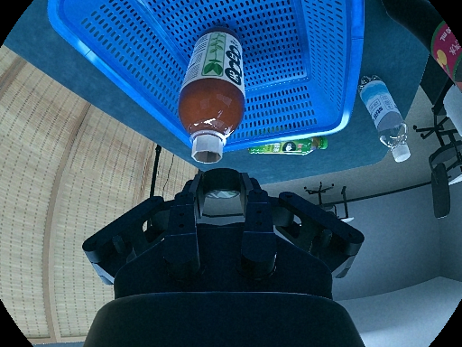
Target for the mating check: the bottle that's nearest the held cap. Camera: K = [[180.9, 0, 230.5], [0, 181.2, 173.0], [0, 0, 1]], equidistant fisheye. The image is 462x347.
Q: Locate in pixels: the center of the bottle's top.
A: (206, 157)
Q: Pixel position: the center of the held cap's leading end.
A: (221, 174)
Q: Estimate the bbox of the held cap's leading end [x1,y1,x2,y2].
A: [202, 167, 239, 181]
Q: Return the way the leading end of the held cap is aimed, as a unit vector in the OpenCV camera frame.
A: [-0.05, -0.93, 0.36]
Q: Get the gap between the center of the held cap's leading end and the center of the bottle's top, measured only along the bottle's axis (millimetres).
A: 12.9 mm
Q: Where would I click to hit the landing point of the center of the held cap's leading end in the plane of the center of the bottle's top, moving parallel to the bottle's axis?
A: (221, 160)
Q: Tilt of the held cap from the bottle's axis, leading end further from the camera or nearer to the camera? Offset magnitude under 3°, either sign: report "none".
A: none
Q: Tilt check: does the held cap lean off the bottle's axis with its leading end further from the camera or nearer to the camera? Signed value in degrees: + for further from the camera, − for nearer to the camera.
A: 0
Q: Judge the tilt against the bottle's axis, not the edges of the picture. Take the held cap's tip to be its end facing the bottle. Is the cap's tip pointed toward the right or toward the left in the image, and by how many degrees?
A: Toward the left, 4°
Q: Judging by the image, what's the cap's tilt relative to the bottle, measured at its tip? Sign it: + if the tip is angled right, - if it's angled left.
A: -4°
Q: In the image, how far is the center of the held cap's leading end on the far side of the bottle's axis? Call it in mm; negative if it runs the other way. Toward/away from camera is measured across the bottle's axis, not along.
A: 5.0
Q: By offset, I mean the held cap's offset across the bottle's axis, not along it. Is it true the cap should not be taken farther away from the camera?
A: Yes
